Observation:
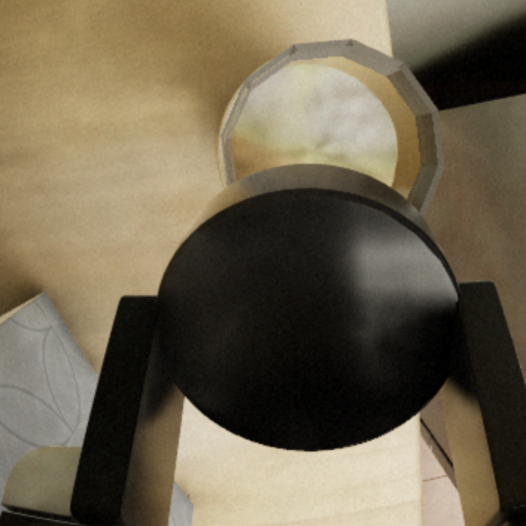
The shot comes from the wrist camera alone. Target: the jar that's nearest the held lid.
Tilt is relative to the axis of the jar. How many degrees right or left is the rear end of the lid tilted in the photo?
7° left.

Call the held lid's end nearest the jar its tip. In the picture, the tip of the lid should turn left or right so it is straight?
left

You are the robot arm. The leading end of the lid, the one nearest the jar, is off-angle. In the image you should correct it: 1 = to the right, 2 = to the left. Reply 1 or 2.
2

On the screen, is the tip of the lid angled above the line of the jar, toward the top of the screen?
Yes

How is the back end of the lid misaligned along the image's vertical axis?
Tilted down

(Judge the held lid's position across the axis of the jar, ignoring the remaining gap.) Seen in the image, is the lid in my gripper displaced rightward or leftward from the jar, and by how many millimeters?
Leftward, 6.0 mm

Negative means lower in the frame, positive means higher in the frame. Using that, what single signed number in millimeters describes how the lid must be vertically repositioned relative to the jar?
+25.7 mm

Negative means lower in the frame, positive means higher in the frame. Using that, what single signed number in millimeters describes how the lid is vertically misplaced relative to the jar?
-25.7 mm
